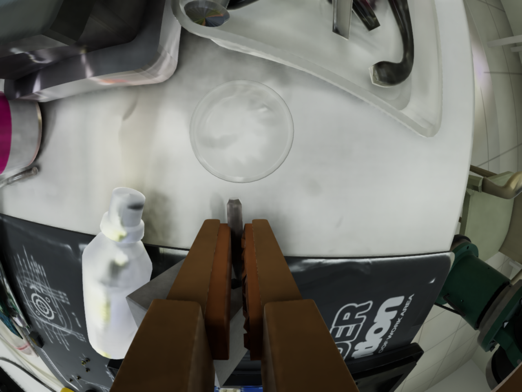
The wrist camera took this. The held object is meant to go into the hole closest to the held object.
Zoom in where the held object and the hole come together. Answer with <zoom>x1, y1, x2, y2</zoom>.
<zoom>170, 190, 300, 320</zoom>
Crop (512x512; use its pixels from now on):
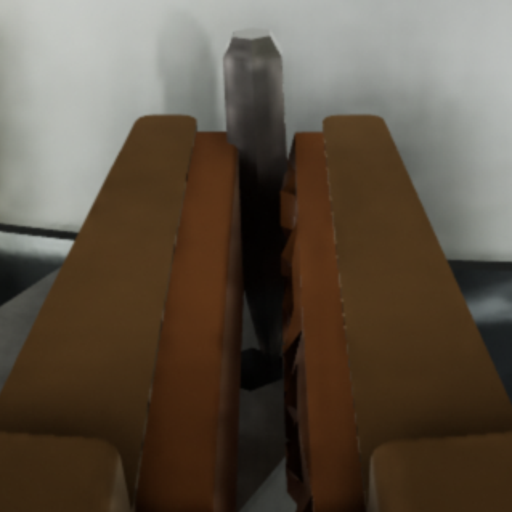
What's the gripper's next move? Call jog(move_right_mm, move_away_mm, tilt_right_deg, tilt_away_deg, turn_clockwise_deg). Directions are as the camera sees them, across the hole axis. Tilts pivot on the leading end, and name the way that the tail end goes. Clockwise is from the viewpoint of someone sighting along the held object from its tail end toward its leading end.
jog(-1.6, 0.0, 1, 0, 0)
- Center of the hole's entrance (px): (251, 368)
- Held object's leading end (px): (271, 360)
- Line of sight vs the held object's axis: 54°
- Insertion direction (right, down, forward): [0.00, 0.96, 0.27]
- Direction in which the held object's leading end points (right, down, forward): [0.01, 0.96, 0.26]
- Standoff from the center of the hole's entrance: 0.6 mm
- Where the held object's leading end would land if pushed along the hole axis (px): (271, 367)
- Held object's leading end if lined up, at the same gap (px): (250, 362)
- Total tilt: 1°
